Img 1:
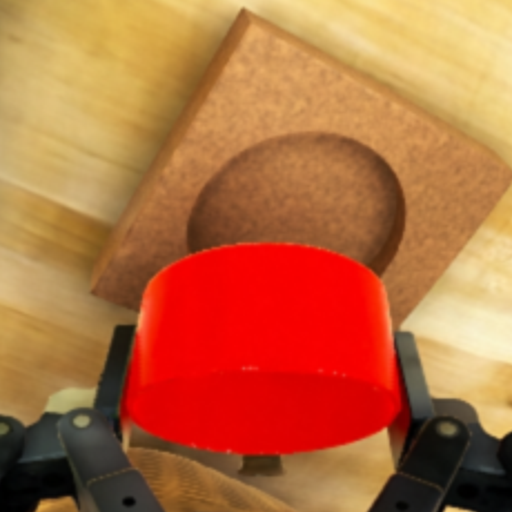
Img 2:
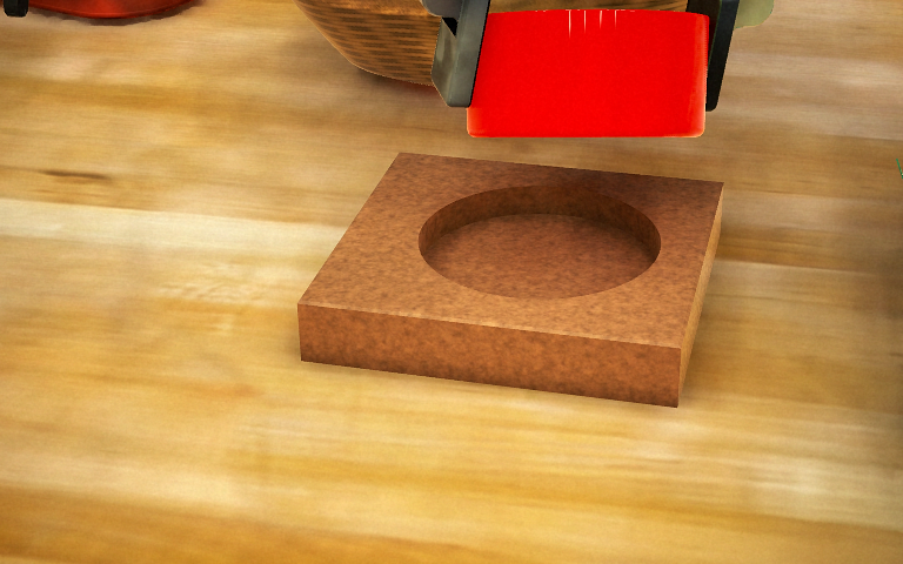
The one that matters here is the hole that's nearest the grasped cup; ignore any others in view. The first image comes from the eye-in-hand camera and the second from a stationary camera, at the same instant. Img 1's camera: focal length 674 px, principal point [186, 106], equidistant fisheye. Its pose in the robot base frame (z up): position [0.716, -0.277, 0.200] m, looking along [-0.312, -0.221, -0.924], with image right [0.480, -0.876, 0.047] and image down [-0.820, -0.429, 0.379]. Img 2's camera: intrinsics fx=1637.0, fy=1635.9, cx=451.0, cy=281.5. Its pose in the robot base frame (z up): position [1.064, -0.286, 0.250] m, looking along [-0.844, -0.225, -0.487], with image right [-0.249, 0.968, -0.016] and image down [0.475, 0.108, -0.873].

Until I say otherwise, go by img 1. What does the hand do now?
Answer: Tilt the grasped cup's tail end 13° right and 21° to the near side, pivoting on its leading end. Shift the grasped cup 16.1 mm right. Then push it straight in.
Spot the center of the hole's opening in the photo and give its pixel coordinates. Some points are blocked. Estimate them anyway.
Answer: [299, 234]
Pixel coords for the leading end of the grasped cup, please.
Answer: [264, 305]
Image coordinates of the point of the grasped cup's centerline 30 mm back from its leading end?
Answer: [263, 402]
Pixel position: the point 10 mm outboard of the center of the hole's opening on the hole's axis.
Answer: [305, 251]
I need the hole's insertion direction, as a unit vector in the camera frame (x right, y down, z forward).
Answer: [-0.05, -0.38, 0.92]
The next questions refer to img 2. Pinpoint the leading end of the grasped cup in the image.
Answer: [585, 137]
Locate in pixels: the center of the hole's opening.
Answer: [539, 238]
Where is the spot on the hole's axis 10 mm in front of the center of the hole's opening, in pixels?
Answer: [539, 209]
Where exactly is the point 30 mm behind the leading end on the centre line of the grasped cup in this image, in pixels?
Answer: [585, 35]
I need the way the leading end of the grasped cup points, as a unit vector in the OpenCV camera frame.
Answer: [0.00, 1.00, 0.09]
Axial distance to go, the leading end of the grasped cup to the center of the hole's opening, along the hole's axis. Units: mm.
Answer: 29.7 mm
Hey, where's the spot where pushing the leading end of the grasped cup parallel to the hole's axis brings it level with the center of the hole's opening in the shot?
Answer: [582, 225]
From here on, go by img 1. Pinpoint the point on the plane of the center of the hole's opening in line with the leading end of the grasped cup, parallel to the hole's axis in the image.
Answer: [251, 248]
